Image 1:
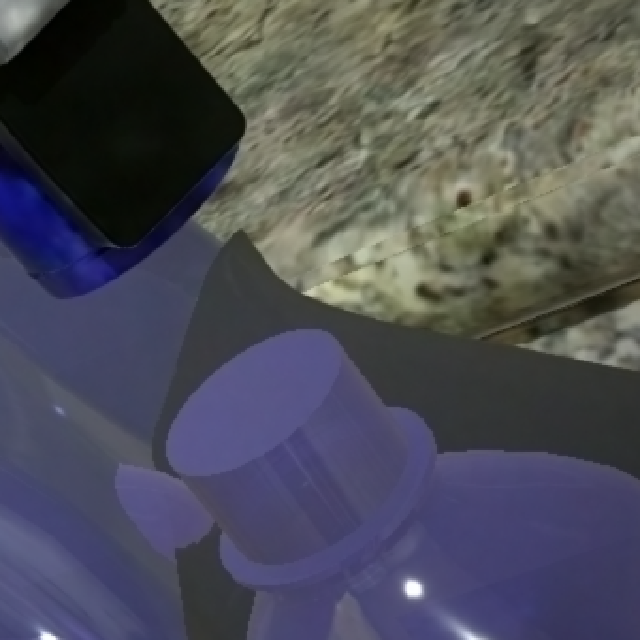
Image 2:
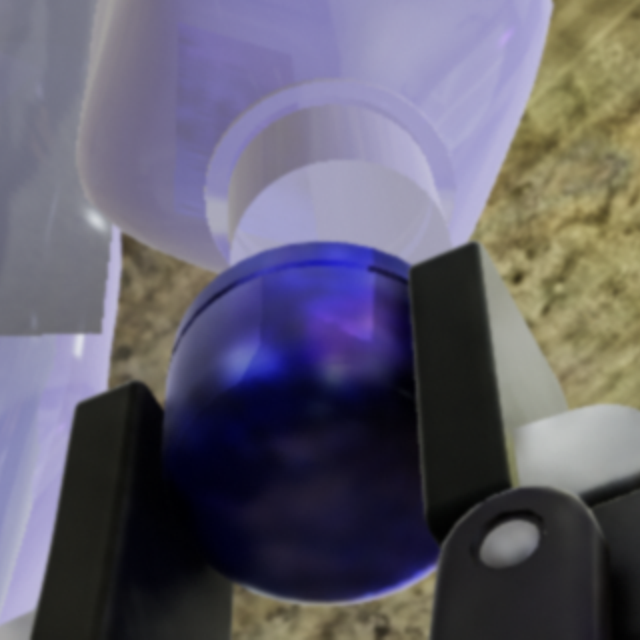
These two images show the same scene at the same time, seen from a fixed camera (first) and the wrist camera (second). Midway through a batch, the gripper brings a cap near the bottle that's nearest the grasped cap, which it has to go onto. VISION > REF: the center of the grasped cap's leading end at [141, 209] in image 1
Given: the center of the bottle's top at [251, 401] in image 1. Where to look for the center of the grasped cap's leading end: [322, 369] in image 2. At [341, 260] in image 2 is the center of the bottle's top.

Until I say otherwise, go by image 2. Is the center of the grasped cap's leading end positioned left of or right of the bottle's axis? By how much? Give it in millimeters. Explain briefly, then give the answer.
Leading end at [322, 369], bottle at [341, 260]
Gap along the axis ≈ 28.1 mm
Pushed straight on, it lands at [307, 240]
Its miss has a component of 31.0 px left
Scale that way ≈ 8.6 px/mm
Offset = 31.0 / 8.6 = 3.6 mm
Answer: left, 3.6 mm
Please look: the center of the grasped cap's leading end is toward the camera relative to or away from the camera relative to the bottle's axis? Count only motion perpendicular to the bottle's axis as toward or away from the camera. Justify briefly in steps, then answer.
Image 2: leading end at [322, 369], bottle at [341, 260]
Image 1: leading end at [141, 209], bottle at [251, 401]
Let g be the gap along the axis, d the offset away from image 2's camera, and s the offset to the right in image 2
s ≈ -3.6 mm
In image 2 it looks 10.5 mm out along the axis: 0.48 g + 0.88 d + 0.02 s = 10.5
In image 1 it looks 26.6 mm out along the axis: 0.89 g + 0.03 d - 0.46 s = 26.6
Solving: g = 28.1 mm, d = -3.3 mm
Answer: toward
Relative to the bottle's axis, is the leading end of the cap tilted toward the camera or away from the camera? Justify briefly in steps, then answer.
Leading end at [322, 369]
10 mm back along its center line: [323, 433]
If it were straight, that would be at [329, 425]
The difference has a component of 7.0 px away from the camera
At about 8.91 px/mm, that's 7.0 / 8.91 = 0.8 mm
Its tail end leans asin(0.8 / 10) = 5° that way, so its leading end points toward the camera
Answer: toward
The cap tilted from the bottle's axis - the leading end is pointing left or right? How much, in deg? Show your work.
Leading end at [322, 369]
10 mm back along its center line: [323, 433]
If it were straight, that would be at [329, 425]
The difference has a component of 7.2 px left
At about 10.48 px/mm, that's 7.2 / 10.48 = 0.7 mm
Its tail end leans asin(0.7 / 10) = 4° that way, so its leading end points right
Answer: right, 4°
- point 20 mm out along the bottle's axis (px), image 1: [162, 284]
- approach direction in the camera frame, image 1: [0.58, 0.71, 0.40]
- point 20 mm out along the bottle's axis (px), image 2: [355, 350]
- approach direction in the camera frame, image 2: [-0.03, -0.37, 0.93]
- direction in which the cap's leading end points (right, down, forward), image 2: [0.02, -0.45, 0.89]
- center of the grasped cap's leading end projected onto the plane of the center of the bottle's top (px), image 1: [266, 374]
